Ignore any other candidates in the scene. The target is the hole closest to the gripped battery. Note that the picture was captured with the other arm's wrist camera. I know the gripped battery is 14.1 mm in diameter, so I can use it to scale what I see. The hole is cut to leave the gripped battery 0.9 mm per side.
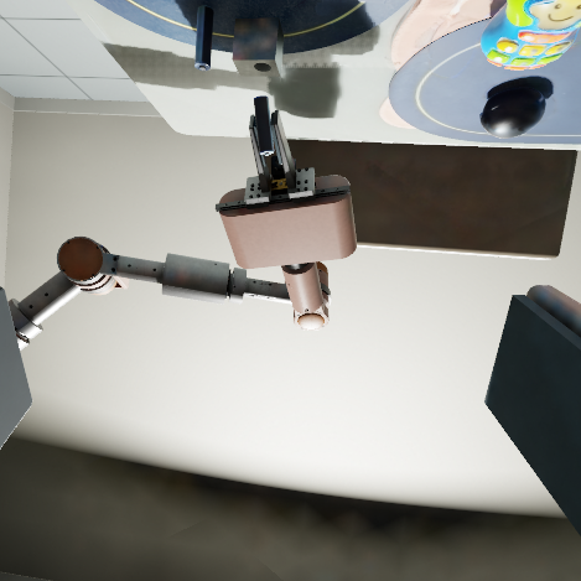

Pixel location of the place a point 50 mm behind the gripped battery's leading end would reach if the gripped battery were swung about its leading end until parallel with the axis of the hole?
(256, 152)
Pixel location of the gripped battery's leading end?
(260, 97)
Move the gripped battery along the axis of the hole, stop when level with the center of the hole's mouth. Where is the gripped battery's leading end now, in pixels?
(263, 68)
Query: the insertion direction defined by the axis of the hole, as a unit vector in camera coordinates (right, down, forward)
[0.09, -0.99, -0.07]
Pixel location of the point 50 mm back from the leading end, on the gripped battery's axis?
(267, 154)
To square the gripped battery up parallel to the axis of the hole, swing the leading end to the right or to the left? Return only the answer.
right
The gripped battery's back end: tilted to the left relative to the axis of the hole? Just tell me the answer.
no
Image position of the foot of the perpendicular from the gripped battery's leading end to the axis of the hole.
(260, 96)
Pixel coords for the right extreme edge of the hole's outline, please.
(271, 68)
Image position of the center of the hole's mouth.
(262, 67)
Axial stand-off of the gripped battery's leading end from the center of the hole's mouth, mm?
26.5 mm
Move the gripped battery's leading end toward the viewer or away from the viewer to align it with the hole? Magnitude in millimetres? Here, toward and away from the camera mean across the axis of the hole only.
Hard to tell from this view: probably between 8.0 mm toward and 2.0 mm away. A closer look or another angle would help.
